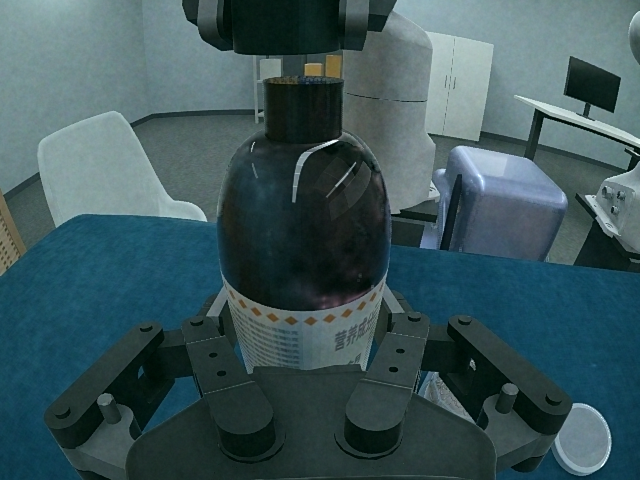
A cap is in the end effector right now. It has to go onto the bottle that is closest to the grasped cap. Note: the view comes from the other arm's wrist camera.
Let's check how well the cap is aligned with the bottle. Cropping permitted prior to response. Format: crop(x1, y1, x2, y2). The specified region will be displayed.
crop(150, 0, 400, 250)
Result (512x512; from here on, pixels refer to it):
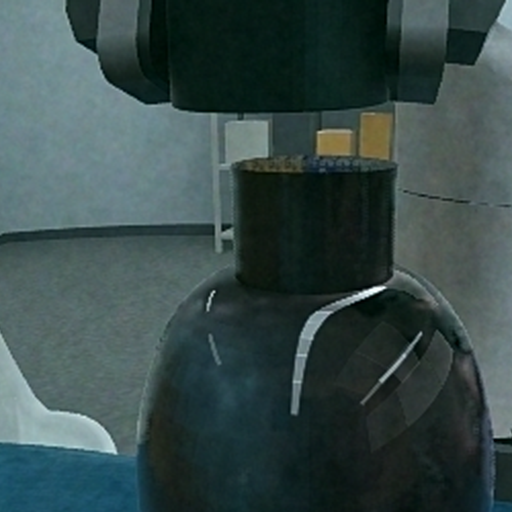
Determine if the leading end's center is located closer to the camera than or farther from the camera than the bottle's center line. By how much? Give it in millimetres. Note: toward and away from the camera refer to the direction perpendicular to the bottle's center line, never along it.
Can't tell exactly from this view: probably between 17 mm closer and 4 mm closer. I'd look again from closer, or from another side.
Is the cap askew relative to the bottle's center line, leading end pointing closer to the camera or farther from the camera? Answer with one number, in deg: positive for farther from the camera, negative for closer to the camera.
7.4
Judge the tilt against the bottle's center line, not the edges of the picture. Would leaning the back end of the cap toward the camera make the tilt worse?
Yes
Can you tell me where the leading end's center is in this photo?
[280, 97]
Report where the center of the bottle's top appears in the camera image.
[314, 161]
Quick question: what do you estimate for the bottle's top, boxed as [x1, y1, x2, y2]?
[230, 154, 398, 170]
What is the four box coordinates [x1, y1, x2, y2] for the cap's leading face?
[171, 86, 388, 114]
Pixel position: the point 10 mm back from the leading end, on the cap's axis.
[280, 24]
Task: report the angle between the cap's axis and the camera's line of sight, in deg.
82.6°
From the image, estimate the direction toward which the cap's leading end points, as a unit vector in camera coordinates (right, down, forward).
[-0.02, 0.74, 0.67]
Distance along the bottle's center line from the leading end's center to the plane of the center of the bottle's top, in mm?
10 mm
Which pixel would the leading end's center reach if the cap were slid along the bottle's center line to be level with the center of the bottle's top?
[280, 167]
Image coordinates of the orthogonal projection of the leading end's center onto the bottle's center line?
[314, 97]
